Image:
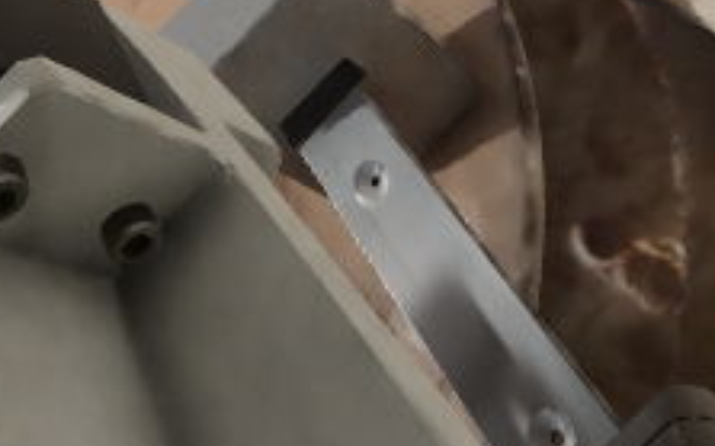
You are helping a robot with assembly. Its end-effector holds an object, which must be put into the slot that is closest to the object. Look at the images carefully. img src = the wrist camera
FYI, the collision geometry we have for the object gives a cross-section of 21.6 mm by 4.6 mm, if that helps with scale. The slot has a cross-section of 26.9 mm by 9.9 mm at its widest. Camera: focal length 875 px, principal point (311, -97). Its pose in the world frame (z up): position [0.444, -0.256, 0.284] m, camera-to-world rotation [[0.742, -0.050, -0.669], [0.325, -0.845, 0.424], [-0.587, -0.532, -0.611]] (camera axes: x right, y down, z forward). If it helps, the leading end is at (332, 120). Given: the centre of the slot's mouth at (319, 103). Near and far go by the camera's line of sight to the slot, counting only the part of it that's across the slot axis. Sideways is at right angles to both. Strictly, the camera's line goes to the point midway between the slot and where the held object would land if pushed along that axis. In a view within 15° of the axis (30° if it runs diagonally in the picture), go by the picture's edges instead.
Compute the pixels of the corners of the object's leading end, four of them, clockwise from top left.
(355, 85), (365, 91), (309, 154), (298, 149)
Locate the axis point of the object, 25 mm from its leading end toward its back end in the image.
(383, 193)
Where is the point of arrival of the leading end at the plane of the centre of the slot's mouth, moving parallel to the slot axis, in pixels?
(326, 112)
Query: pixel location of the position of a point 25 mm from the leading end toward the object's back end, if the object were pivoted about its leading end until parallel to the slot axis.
(379, 191)
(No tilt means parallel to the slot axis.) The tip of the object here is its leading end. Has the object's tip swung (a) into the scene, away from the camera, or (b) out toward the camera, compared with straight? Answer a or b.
b
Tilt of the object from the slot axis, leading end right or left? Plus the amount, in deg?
1.2° left
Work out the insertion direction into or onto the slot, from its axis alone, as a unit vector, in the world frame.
[-0.81, 0.58, 0.00]
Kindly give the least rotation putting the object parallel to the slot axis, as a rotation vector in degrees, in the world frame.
[-2, -3, 0]
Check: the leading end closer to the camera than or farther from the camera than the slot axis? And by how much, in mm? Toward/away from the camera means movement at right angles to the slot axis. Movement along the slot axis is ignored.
4.5 mm farther
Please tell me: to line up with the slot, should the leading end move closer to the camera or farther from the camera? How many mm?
4.5 mm closer
